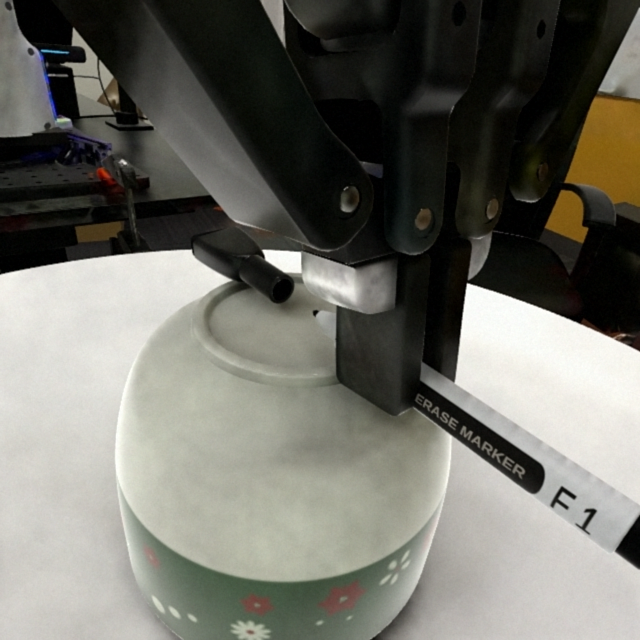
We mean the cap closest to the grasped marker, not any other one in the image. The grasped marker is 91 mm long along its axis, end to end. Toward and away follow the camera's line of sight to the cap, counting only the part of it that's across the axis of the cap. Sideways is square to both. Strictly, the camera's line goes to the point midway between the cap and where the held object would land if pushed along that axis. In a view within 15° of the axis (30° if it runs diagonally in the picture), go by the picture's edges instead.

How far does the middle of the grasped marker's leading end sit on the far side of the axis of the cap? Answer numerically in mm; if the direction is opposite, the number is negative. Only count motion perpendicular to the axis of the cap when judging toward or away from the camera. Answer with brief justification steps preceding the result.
Leading end at (312, 310), cap at (282, 289)
Gap along the axis ≈ 17.7 mm
Pushed straight in, it lands at (277, 286)
Its miss has a component of 5.7 px toward the camera
Scale that way ≈ 2.27 px/mm
Offset = 5.7 / 2.27 = 2.5 mm
=> -2.5

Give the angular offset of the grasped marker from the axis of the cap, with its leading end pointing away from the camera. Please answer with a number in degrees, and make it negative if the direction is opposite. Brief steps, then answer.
If it were straight, the grasped marker would be seen about 49° from end-on
It's seen about 48° from end-on
Its tail end leans 49 - 48 = 1° toward the camera, so its leading end points away from the camera
=> 1
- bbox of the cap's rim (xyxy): [272, 279, 291, 300]
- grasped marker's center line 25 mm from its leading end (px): (372, 352)
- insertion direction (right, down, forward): [-0.63, -0.44, 0.64]
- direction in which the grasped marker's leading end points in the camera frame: [-0.62, -0.44, 0.65]
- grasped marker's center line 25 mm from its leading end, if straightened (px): (372, 352)
